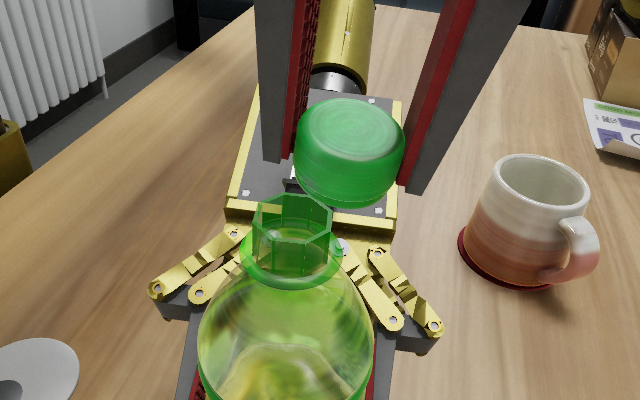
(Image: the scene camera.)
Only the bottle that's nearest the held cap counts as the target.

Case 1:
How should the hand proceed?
Swing the held cap's tail end 4° left and 9° away from the camera, pivoting on its bottom. Move the held cap 13.2 mm left and 5.6 mm toward the camera. Then guide it straight on.
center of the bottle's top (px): (293, 216)
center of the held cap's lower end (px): (342, 173)
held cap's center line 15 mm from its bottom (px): (352, 133)
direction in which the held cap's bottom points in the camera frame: [-0.14, 0.68, 0.72]
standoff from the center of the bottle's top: 13.0 mm
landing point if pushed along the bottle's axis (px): (338, 208)
